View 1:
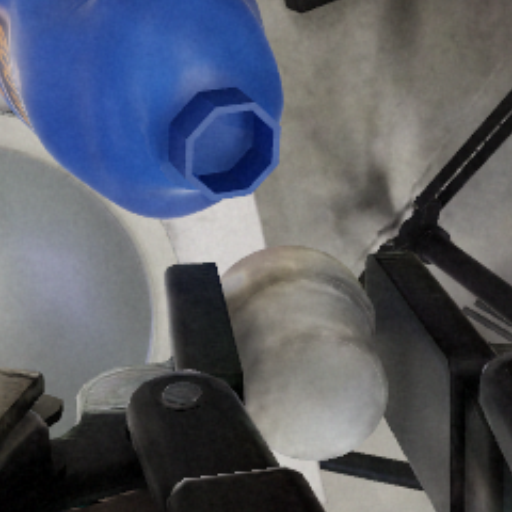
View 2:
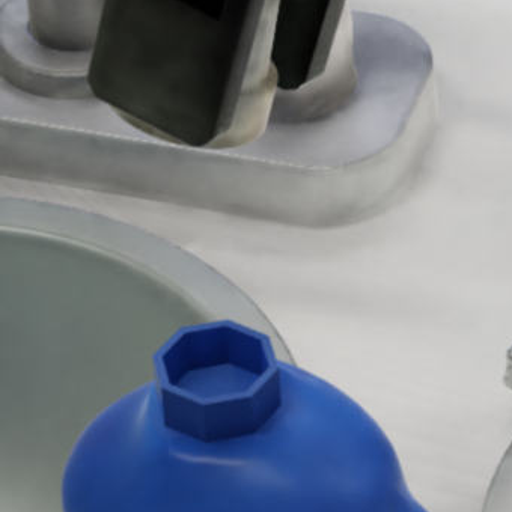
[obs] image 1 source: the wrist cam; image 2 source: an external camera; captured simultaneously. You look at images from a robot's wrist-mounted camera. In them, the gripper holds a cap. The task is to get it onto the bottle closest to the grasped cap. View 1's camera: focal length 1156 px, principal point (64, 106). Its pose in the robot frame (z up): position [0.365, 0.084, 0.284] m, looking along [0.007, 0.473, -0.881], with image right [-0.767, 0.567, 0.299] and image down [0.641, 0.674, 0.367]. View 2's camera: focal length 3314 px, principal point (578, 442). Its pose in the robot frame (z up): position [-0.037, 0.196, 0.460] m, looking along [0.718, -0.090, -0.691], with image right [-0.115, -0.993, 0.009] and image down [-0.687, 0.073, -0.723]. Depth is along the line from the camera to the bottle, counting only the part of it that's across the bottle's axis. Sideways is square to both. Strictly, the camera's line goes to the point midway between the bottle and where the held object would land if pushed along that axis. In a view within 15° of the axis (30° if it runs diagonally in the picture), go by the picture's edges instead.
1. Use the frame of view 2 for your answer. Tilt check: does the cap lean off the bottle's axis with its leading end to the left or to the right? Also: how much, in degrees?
17° left
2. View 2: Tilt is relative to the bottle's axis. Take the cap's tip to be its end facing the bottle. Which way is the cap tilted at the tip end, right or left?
Left
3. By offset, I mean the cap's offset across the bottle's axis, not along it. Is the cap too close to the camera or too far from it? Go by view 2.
Too far
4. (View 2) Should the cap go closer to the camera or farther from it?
Closer
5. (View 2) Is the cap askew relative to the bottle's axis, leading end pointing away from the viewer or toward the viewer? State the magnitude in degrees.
10° toward
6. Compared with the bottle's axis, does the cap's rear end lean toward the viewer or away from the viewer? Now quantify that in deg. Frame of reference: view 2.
10° away
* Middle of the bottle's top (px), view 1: (233, 152)
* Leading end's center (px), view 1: (285, 320)
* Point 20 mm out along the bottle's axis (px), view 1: (285, 201)
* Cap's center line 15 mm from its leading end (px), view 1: (303, 367)
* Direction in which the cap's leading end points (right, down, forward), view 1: [0.02, -0.25, 0.97]
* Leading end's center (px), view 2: (184, 109)
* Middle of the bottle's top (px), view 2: (215, 361)
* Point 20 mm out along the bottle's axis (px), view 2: (206, 263)
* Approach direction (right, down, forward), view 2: [-0.01, 0.72, 0.69]
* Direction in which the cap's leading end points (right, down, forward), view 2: [-0.28, 0.82, 0.50]
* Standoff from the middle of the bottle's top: 0.040 m
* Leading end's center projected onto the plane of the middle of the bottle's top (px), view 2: (202, 307)
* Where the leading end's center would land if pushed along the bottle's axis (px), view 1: (182, 204)
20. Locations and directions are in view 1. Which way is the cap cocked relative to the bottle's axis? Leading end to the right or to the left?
Right
